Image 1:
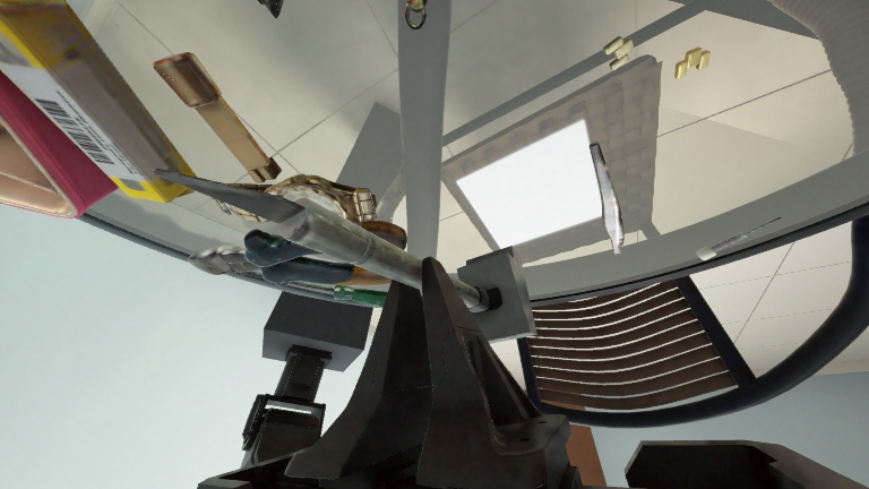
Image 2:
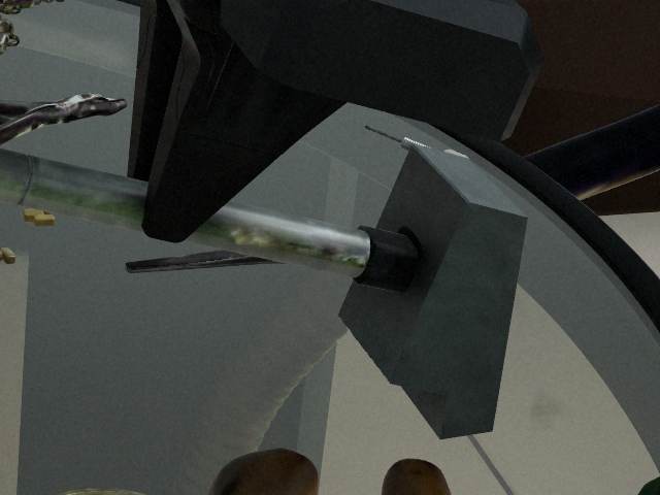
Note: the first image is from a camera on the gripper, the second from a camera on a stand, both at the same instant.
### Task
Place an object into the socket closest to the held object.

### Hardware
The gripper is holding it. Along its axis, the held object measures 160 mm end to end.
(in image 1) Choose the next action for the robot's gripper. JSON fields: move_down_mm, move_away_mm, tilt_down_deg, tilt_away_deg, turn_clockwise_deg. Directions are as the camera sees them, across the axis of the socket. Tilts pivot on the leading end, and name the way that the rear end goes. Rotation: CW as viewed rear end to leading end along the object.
{"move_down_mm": -4.9, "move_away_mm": -4.1, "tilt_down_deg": 1, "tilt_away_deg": -1, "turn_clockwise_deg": 0}
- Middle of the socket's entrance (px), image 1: (488, 297)
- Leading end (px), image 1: (479, 301)
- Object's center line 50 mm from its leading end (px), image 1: (442, 284)
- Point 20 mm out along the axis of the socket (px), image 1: (476, 292)
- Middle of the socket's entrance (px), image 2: (401, 261)
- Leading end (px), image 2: (405, 264)
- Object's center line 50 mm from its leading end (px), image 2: (238, 227)
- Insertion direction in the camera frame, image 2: [0.86, 0.21, 0.47]
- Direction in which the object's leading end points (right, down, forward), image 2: [0.87, 0.19, 0.46]
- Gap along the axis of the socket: 2.4 mm
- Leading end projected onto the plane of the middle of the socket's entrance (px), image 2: (412, 266)
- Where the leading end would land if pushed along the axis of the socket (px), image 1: (480, 302)
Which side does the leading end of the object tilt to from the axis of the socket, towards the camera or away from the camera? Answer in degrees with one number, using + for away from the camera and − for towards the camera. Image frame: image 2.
-0.5
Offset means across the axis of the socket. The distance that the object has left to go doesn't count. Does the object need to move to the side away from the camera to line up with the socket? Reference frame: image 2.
Yes
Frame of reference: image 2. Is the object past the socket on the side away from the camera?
No
